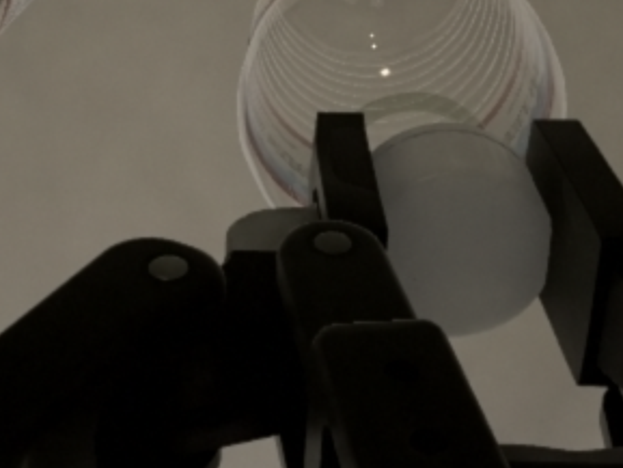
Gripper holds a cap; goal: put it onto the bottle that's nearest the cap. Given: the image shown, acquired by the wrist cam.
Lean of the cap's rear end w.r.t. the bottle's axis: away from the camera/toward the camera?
away

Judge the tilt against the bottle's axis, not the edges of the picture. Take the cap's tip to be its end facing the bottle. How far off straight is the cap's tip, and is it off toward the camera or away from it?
3°, toward the camera

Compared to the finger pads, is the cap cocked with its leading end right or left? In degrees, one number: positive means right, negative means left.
0

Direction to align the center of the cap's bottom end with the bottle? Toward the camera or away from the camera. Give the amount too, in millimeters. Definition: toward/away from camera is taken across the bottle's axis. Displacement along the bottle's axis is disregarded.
3 mm away

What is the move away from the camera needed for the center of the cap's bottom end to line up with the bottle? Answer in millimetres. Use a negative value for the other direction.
3
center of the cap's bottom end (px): (439, 208)
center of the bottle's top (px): (411, 178)
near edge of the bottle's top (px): (393, 96)
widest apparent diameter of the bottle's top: 178 px
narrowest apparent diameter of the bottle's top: 160 px
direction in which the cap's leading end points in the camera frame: [0.00, -0.39, 0.92]
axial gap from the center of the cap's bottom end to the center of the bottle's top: 21 mm
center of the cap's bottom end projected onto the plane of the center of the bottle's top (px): (426, 156)
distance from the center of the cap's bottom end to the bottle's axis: 5 mm
